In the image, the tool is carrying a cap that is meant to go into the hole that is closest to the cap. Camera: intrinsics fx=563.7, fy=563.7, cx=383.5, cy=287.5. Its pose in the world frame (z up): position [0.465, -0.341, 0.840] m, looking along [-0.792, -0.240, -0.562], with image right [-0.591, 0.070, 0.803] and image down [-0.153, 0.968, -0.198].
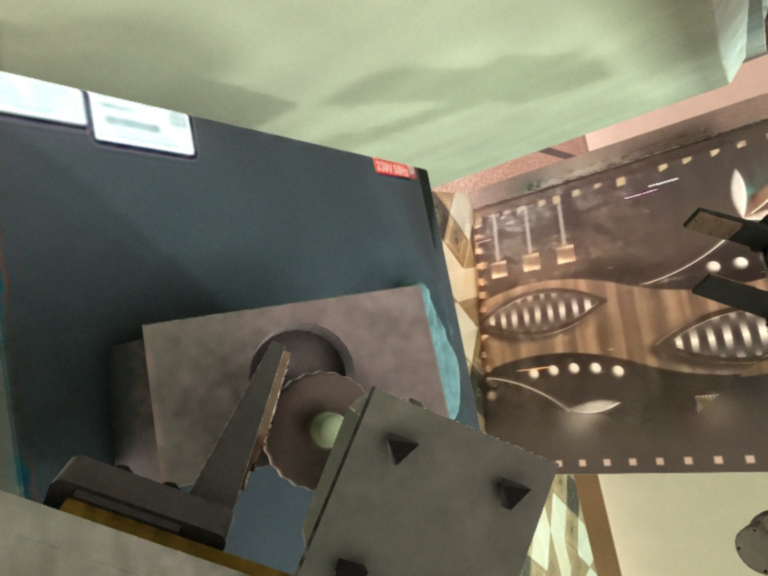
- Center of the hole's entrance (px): (303, 374)
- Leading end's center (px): (318, 429)
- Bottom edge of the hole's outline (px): (301, 429)
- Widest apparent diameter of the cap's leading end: 118 px
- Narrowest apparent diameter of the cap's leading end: 112 px
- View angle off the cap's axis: 10 degrees
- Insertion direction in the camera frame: [-0.27, 0.24, 0.93]
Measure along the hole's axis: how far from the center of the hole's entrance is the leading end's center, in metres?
Unclear when looking along the axis: probably 0.0070 to 0.0280 m. A side view would help.
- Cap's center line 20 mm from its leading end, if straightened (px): (330, 429)
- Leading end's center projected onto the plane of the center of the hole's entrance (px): (311, 429)
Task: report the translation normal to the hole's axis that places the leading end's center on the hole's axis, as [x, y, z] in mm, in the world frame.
[1.8, -18.7, -1.1]
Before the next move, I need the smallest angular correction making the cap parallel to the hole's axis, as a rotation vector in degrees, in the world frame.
[1, 0, 0]
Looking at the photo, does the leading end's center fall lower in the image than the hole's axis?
Yes
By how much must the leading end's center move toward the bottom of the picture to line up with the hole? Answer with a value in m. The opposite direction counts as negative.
-0.0185
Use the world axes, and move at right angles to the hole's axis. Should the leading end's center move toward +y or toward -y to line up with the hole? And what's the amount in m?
-y, 0.0187 m
